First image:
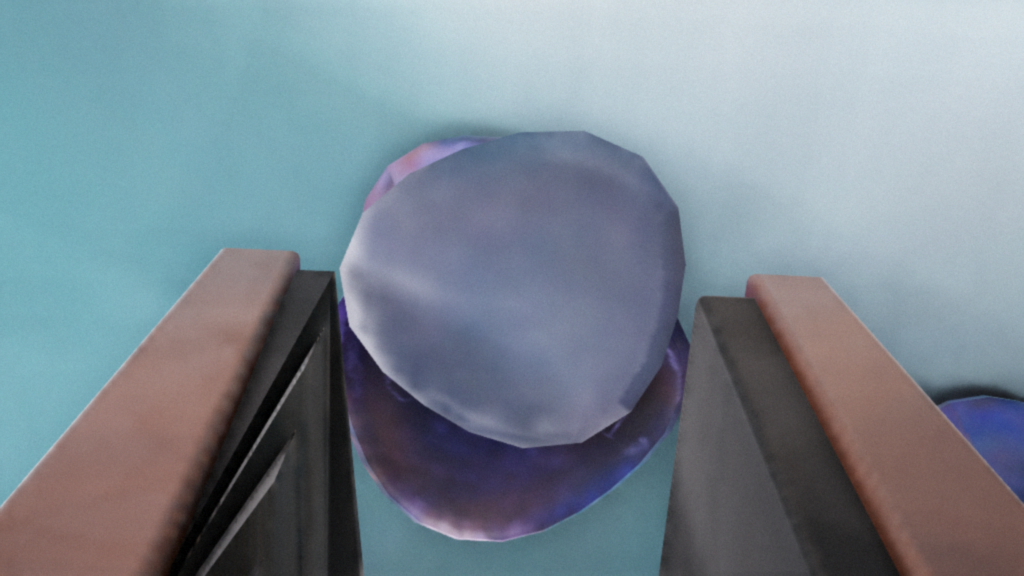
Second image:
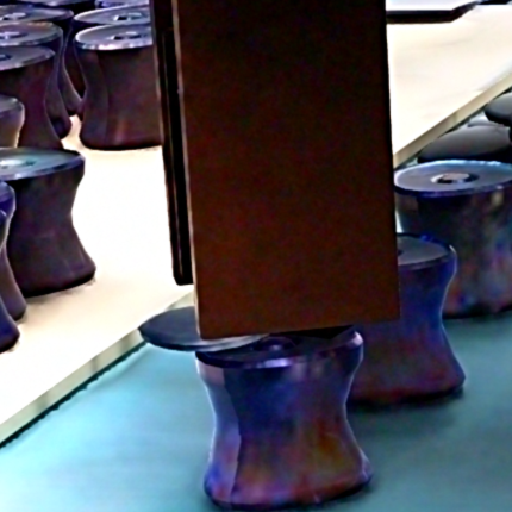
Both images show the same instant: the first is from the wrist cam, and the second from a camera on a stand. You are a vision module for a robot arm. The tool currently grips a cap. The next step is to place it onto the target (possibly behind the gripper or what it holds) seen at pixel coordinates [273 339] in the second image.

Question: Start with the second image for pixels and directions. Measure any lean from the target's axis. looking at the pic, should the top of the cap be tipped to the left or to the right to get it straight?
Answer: right
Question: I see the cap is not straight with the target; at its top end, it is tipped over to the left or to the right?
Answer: It is tipped to the left.
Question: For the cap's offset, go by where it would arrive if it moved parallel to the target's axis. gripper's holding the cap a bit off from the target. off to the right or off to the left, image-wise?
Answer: to the left
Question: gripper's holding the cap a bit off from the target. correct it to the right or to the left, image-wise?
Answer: to the right
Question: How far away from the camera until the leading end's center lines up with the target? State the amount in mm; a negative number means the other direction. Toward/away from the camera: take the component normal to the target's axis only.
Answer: 0.4
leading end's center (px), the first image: [521, 288]
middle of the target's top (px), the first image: [503, 395]
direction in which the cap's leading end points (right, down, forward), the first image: [-0.02, -0.38, 0.93]
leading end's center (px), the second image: [211, 331]
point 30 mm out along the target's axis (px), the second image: [259, 125]
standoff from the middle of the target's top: 1.9 mm
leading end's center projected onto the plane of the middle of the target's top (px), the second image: [212, 344]
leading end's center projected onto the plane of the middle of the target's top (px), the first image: [520, 275]
